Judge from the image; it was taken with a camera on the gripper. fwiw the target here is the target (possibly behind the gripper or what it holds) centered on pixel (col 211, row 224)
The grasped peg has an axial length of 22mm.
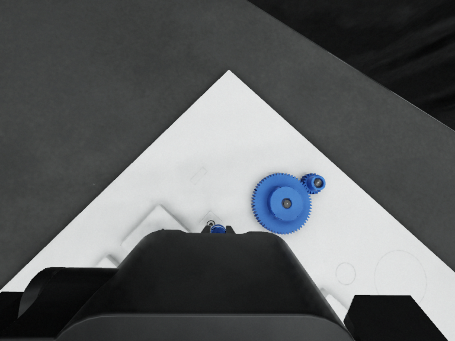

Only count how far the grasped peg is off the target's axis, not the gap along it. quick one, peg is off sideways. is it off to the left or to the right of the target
to the right
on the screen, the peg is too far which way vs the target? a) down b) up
a
